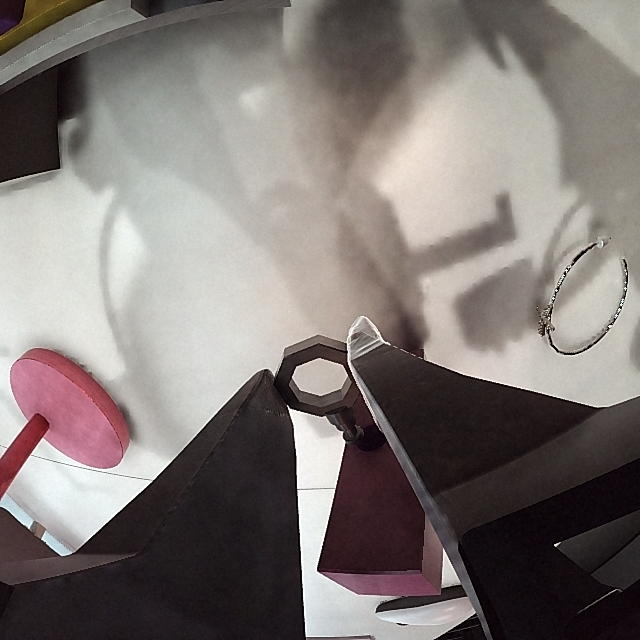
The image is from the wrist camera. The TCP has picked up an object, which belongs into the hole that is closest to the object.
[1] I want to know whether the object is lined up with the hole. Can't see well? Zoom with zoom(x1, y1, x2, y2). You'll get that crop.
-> zoom(300, 350, 420, 470)
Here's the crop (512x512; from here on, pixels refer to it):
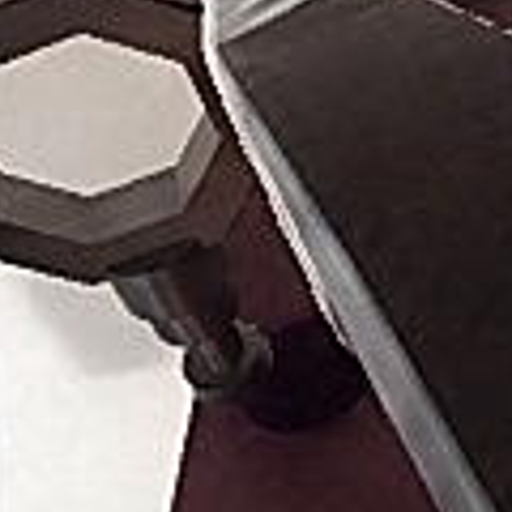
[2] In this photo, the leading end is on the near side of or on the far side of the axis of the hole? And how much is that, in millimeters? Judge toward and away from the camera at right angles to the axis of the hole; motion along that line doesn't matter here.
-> 0.2 mm to the near side
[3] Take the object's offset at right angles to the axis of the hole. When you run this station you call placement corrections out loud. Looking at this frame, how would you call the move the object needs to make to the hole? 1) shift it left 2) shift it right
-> 2
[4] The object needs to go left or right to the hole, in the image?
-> Right
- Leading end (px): (244, 390)
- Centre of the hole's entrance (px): (306, 373)
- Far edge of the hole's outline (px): (279, 330)
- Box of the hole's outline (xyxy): [237, 316, 376, 433]
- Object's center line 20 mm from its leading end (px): (127, 193)
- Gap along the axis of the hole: 2.0 mm
